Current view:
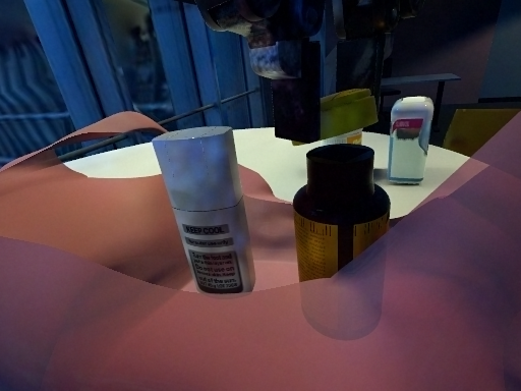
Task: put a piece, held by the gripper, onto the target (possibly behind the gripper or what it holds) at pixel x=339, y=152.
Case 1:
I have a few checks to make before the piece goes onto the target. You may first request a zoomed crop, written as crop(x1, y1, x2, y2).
crop(280, 60, 410, 190)
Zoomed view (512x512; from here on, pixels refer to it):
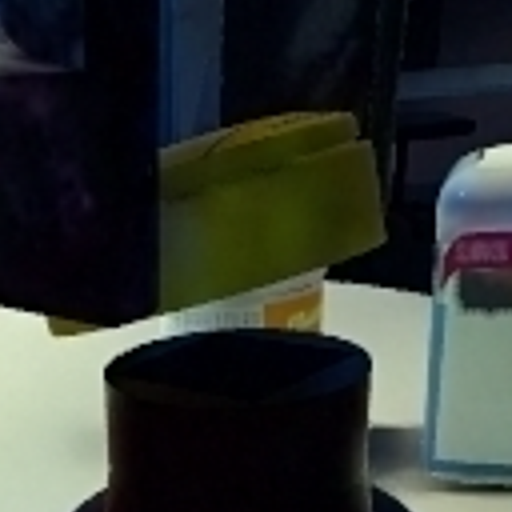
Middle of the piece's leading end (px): (210, 288)
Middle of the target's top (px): (233, 363)
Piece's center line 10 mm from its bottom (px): (190, 206)
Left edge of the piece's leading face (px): (52, 333)
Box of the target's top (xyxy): [103, 327, 373, 408]
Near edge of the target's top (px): (234, 407)
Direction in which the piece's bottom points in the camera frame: [0.29, 0.93, 0.21]
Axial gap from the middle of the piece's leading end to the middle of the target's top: 9 mm
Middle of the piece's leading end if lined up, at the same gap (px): (232, 289)
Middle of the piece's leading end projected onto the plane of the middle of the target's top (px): (211, 361)
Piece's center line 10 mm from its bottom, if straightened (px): (209, 203)

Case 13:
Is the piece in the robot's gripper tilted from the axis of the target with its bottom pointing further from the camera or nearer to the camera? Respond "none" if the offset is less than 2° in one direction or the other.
Nearer

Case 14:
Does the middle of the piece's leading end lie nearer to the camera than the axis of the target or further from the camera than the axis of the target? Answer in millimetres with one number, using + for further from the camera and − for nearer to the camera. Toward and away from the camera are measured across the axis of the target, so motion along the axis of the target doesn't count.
1

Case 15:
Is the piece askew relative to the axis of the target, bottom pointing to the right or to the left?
Right

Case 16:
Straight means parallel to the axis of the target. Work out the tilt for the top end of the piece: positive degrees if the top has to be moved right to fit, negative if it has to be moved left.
+13°
